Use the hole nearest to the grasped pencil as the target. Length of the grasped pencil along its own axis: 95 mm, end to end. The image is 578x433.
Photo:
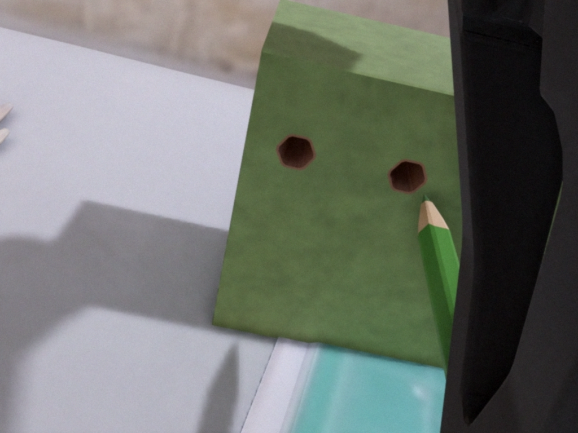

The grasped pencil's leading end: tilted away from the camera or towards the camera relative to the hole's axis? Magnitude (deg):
Away, 1°

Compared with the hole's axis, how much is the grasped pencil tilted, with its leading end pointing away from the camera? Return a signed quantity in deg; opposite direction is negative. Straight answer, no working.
1

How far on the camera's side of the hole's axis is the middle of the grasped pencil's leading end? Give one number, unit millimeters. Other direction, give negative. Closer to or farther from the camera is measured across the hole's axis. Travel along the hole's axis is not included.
-5.4

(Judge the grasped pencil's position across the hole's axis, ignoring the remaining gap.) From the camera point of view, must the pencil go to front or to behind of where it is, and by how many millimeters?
To front, 5.4 mm
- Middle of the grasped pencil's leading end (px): [424, 195]
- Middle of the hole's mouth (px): [407, 176]
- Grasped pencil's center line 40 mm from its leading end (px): [448, 294]
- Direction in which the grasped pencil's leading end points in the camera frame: [0.08, -0.53, 0.85]
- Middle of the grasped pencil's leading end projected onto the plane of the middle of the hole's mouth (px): [423, 191]
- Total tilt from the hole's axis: 1°
